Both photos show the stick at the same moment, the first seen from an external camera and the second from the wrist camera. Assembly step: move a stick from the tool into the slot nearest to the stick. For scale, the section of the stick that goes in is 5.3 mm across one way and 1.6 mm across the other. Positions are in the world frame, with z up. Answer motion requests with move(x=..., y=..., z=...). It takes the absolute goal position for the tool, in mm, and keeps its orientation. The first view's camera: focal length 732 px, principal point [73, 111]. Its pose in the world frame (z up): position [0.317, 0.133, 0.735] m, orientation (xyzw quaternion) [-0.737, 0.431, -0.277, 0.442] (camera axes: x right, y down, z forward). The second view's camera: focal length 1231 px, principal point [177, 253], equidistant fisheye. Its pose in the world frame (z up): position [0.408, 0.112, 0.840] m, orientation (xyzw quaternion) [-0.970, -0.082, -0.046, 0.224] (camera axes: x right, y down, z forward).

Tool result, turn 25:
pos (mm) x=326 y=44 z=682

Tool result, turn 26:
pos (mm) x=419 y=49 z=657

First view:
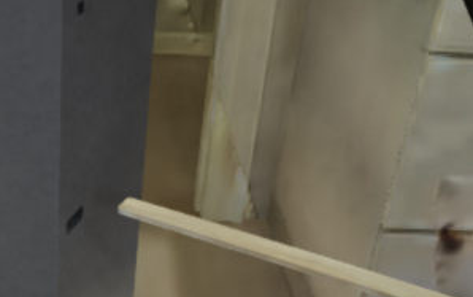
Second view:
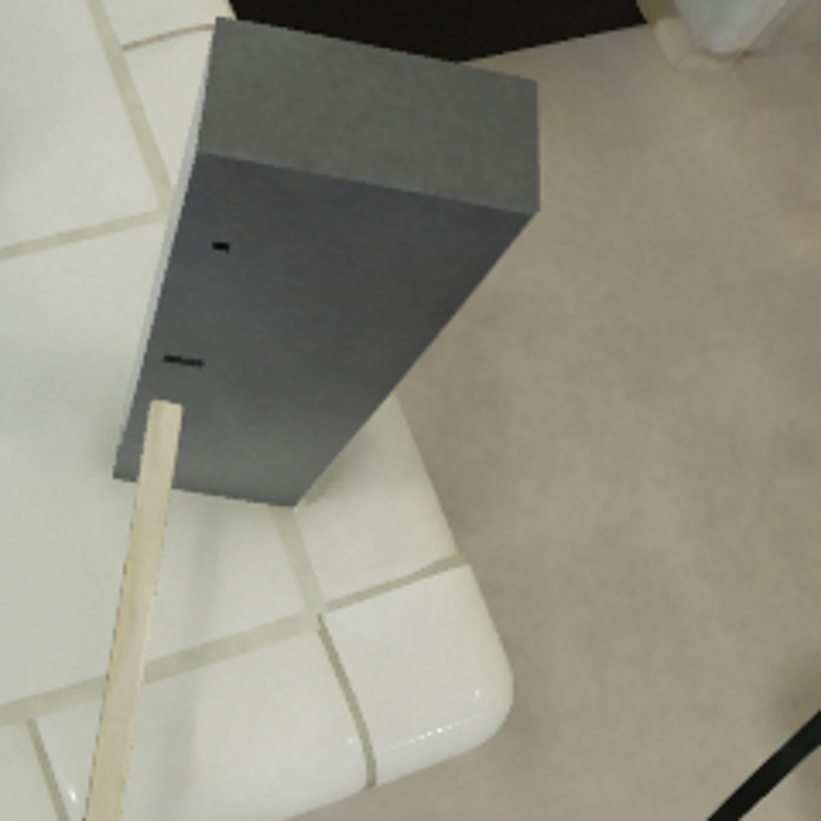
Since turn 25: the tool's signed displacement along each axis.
x=93 y=5 z=-25
